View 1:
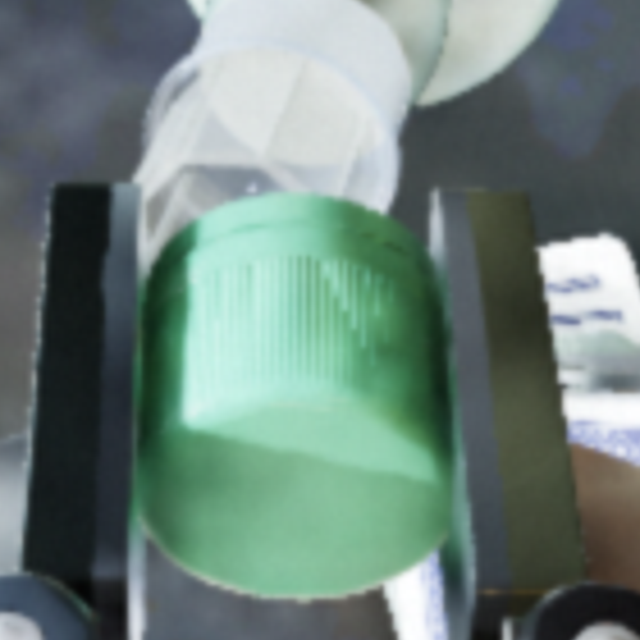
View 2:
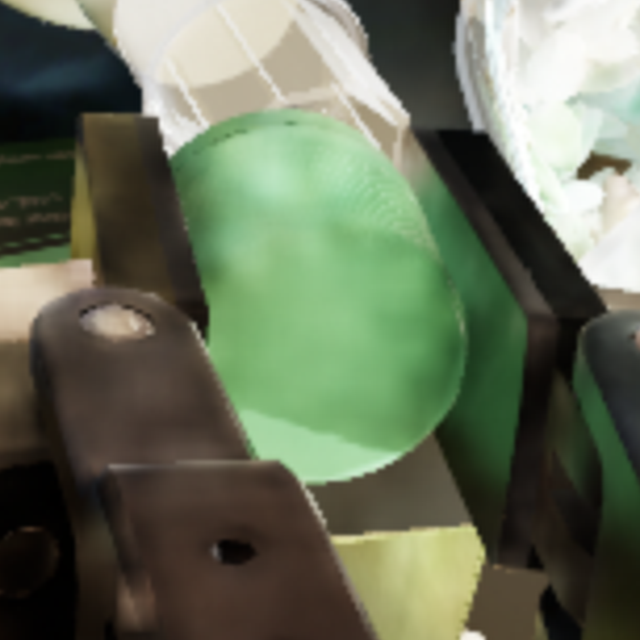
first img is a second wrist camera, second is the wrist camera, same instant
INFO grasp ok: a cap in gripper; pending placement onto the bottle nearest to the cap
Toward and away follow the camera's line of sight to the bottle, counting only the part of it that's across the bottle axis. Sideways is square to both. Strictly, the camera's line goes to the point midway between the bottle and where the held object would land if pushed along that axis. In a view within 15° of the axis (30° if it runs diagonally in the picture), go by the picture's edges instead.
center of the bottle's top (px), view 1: (232, 246)
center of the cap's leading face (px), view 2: (274, 229)
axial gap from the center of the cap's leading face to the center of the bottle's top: 7.2 mm
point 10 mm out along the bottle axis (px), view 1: (203, 314)
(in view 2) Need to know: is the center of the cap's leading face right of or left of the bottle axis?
left
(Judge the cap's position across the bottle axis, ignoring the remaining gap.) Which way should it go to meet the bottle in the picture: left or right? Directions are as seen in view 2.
Right
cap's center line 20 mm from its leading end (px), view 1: (298, 495)
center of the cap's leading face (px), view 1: (293, 300)
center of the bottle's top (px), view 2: (314, 169)
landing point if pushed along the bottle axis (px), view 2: (245, 182)
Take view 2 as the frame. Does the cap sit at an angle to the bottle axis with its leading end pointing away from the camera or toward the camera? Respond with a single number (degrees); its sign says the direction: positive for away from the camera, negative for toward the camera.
+15
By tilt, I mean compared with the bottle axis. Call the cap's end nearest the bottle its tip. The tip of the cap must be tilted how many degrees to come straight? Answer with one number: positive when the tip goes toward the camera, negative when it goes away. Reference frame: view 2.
+15°
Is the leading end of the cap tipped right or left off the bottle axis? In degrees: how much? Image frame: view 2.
right, 6°
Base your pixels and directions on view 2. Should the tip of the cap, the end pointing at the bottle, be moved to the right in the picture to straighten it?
No
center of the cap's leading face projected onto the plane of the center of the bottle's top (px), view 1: (310, 251)
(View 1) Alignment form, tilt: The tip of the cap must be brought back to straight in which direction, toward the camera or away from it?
The tip must be brought back 5° away from the camera.
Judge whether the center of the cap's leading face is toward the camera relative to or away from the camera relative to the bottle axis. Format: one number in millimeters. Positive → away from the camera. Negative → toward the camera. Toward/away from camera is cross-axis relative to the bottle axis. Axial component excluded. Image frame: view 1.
-2.6
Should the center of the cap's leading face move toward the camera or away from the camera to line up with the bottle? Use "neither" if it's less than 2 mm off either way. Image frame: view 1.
away
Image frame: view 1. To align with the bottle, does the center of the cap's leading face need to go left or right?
left
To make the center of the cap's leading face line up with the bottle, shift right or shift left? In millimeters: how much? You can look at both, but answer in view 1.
left, 6.5 mm
